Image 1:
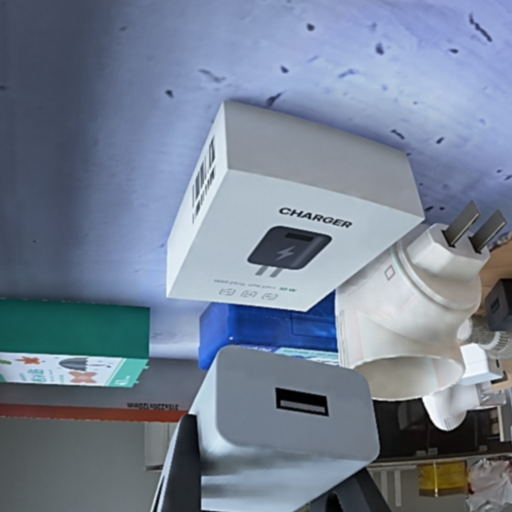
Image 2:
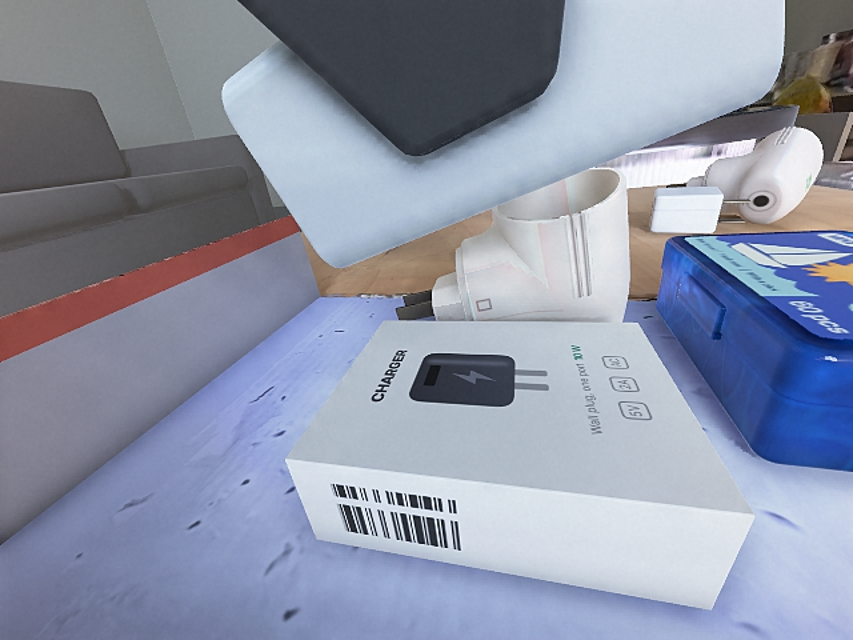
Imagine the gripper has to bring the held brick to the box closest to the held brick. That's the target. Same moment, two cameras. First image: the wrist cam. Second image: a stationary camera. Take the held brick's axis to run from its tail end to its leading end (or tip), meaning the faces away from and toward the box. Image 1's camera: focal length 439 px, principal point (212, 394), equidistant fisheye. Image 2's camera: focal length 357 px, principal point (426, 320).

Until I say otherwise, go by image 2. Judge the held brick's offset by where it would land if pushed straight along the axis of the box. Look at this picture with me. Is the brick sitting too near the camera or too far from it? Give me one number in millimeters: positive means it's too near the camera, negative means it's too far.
+6.9 mm
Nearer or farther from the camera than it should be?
nearer
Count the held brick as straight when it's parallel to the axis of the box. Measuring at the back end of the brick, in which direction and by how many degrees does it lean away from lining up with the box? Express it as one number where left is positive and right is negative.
+19°
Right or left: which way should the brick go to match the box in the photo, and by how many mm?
Left, 2.9 mm
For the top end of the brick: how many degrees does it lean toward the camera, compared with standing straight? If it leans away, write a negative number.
+7°
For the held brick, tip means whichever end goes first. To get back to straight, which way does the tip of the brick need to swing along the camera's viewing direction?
Toward the camera
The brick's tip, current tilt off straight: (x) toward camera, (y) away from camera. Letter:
y
